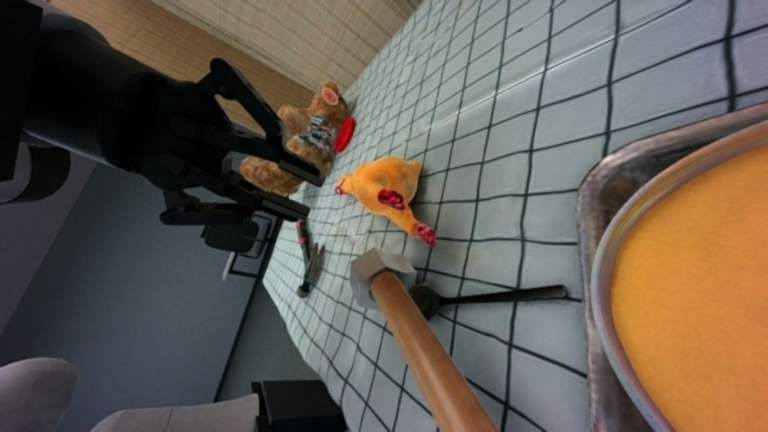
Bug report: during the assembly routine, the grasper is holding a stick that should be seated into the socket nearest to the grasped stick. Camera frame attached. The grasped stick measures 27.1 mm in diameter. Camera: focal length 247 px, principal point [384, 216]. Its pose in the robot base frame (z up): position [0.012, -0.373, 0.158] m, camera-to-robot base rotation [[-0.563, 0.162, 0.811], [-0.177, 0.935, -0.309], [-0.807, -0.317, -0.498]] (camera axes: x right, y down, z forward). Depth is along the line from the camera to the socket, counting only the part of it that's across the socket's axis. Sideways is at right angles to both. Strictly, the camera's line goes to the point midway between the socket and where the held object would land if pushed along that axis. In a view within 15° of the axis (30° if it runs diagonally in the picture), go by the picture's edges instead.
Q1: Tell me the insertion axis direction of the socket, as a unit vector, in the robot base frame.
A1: [0.82, -0.58, 0.00]

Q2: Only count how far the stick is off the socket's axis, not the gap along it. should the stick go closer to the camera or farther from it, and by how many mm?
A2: farther from the camera, 12 mm

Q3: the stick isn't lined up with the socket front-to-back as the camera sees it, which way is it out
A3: forward, toward the camera

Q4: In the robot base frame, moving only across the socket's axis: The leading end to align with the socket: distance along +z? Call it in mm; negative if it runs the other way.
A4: -7

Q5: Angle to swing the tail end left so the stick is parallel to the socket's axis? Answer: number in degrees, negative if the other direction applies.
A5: 0

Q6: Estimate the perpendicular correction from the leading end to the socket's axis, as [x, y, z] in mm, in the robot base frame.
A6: [5.7, 8.1, -7.1]

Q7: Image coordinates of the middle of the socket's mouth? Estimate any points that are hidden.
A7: [383, 290]

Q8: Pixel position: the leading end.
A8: [384, 283]

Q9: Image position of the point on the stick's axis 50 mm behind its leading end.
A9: [408, 325]

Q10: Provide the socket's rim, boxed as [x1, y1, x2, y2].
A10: [368, 277, 397, 302]

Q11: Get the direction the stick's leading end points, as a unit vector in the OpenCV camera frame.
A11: [-0.37, -0.41, 0.83]

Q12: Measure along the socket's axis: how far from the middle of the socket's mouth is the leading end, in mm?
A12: 4 mm

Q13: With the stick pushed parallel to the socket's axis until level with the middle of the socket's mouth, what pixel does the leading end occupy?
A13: [382, 280]
